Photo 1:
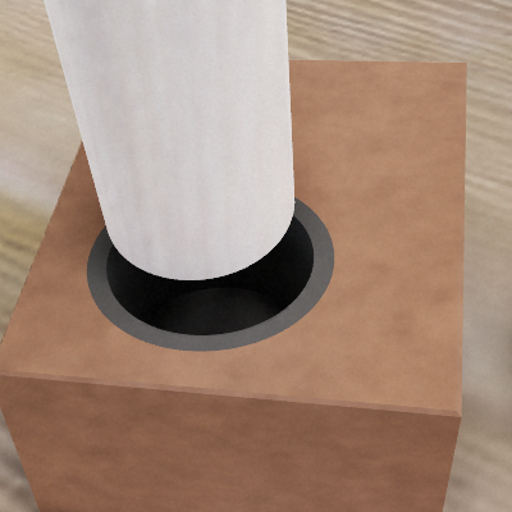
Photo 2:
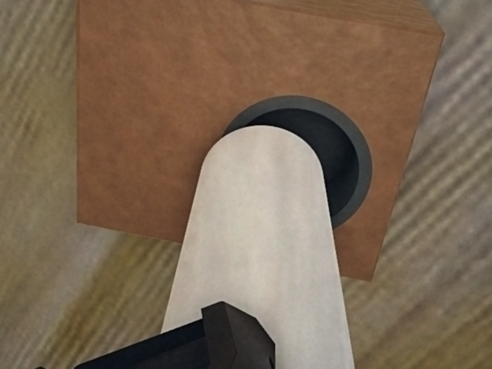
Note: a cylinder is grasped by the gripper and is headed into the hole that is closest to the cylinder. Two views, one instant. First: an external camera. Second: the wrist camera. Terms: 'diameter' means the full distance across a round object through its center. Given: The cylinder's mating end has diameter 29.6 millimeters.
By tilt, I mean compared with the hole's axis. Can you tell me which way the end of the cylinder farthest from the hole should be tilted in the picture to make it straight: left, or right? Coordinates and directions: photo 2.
Left
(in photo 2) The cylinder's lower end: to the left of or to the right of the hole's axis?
left
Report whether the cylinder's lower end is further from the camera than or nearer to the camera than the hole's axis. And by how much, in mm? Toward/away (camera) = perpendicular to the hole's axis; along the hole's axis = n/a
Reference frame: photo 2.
further, 2.7 mm
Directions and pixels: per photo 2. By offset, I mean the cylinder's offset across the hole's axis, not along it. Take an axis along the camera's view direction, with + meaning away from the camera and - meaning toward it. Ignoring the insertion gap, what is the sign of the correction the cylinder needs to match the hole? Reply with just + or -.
-
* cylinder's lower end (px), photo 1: (199, 207)
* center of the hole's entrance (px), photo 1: (209, 258)
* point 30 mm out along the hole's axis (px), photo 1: (192, 92)
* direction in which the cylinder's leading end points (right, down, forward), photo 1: [0.14, 0.55, 0.82]
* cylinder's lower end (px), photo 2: (261, 182)
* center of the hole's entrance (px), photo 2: (292, 170)
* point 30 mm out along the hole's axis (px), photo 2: (280, 235)
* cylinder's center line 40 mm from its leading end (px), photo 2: (257, 286)
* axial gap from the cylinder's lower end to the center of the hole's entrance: 4.4 mm
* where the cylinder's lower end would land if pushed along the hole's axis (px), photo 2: (263, 174)
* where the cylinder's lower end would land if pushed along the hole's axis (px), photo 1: (201, 228)
